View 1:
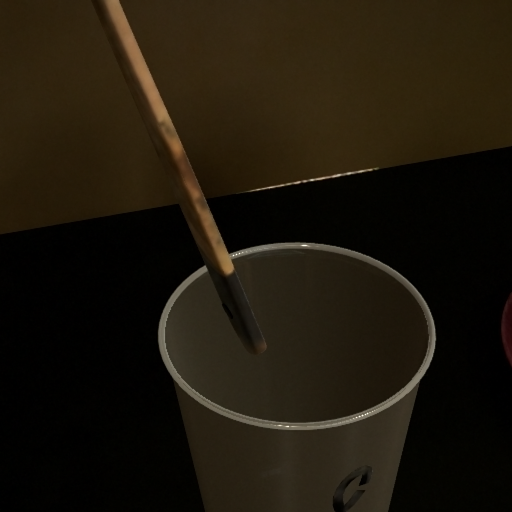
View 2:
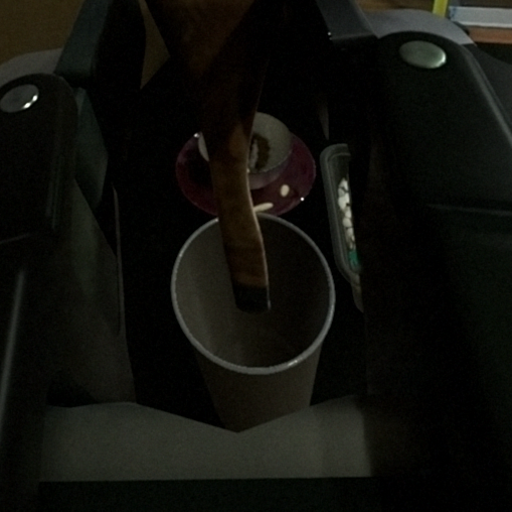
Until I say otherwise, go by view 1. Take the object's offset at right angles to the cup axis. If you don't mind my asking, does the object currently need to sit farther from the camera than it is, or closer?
farther

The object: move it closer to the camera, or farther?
Farther

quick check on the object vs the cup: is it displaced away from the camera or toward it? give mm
toward the camera, 12 mm

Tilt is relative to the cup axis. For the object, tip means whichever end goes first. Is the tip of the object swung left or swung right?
It's swung right.

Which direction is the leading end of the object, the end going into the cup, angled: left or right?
right

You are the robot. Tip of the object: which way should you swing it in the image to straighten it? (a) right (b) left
b

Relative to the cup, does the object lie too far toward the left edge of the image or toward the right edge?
It lies too far toward the left edge.

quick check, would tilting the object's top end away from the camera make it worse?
no
